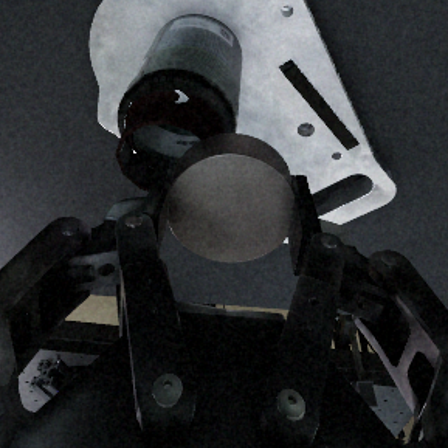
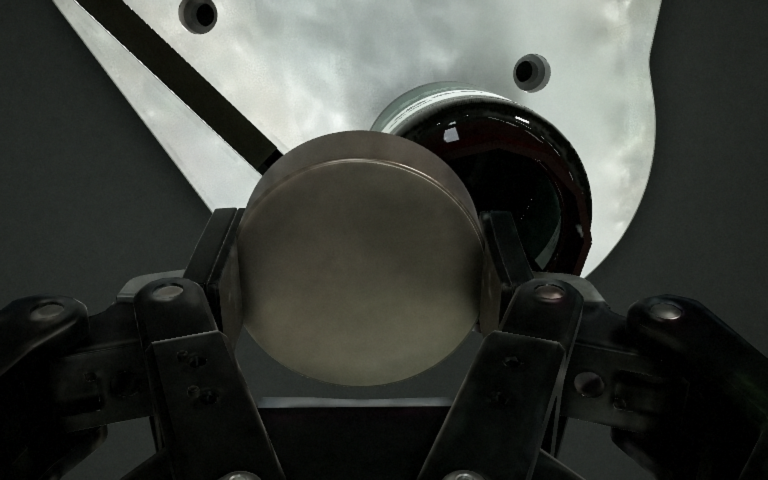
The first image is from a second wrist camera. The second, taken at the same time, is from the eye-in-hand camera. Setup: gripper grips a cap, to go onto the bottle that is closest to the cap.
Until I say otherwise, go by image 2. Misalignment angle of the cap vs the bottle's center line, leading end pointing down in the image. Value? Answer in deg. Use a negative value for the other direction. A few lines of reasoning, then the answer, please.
Leading end at [361, 243]
10 mm back along its center line: [360, 263]
If it were straight, that would be at [361, 255]
The difference has a component of 8.9 px down in the image
At about 4.44 px/mm, that's 8.9 / 4.44 = 2.0 mm
Its tail end leans asin(2.0 / 10) = 12° that way, so its leading end points up in the image
So: -12
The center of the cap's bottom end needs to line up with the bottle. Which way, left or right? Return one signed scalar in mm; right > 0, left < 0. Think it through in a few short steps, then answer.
Leading end at [361, 243], bottle at [493, 240]
Gap along the axis ≈ 9.5 mm
Pushed straight on, it lands at [360, 233]
Its miss has a component of 132.2 px left
Scale that way ≈ 4.15 px/mm
Offset = 132.2 / 4.15 = 31.9 mm
So: 31.9
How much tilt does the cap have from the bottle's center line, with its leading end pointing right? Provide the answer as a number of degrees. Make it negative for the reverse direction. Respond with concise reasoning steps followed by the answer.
Leading end at [361, 243]
10 mm back along its center line: [360, 263]
If it were straight, that would be at [361, 255]
The difference has a component of 1.2 px left
At about 4.6 px/mm, that's 1.2 / 4.6 = 0.3 mm
Its tail end leans asin(0.3 / 10) = 2° that way, so its leading end points right
So: 2
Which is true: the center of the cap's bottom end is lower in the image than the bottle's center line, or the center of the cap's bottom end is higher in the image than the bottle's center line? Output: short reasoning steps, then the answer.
Leading end at [361, 243], bottle at [493, 240]
Gap along the axis ≈ 9.5 mm
Pushed straight on, it lands at [360, 233]
Its miss has a component of 7.2 px up in the image
Scale that way ≈ 4.03 px/mm
Offset = 7.2 / 4.03 = 1.8 mm
So: higher
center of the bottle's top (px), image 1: [166, 161]
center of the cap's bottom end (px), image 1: [231, 186]
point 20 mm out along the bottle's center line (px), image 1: [157, 192]
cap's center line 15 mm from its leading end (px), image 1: [231, 207]
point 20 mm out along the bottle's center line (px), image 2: [507, 262]
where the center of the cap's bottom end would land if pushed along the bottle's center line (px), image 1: [233, 172]
